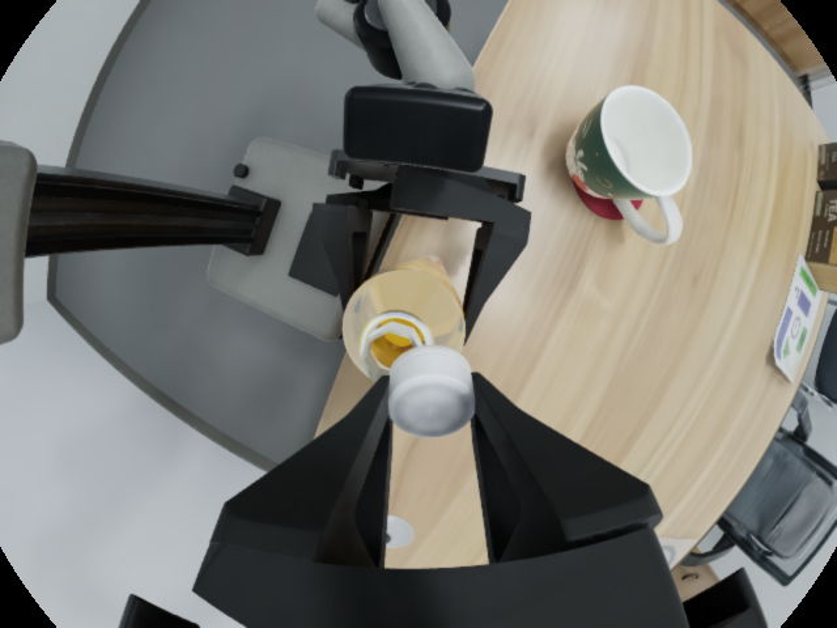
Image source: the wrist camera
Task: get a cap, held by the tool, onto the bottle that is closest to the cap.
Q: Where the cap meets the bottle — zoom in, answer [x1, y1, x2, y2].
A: [250, 280, 490, 520]
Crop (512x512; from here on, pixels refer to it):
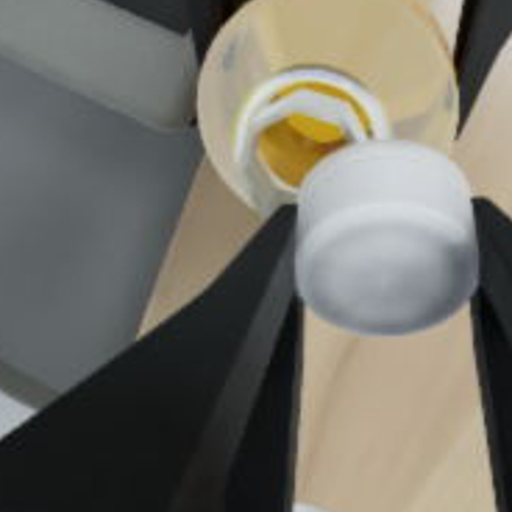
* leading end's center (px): (384, 213)
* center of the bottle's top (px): (301, 169)
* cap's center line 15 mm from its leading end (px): (387, 276)
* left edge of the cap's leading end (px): (296, 200)
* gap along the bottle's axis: 7.2 mm
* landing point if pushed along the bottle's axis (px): (385, 197)
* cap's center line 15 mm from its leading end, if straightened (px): (383, 251)
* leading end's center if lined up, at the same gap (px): (296, 183)
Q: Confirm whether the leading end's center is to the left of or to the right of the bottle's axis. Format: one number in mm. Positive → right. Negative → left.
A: 15.5
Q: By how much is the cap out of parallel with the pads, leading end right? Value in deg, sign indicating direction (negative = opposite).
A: 0
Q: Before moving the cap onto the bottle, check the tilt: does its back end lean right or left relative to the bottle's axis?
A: right
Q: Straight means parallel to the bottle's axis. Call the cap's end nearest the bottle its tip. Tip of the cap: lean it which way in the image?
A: Right
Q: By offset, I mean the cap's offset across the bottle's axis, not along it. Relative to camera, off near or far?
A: Far
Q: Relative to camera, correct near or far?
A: Near
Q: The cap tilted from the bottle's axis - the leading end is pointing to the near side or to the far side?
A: near side
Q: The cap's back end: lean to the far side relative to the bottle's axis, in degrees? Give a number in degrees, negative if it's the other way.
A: 17
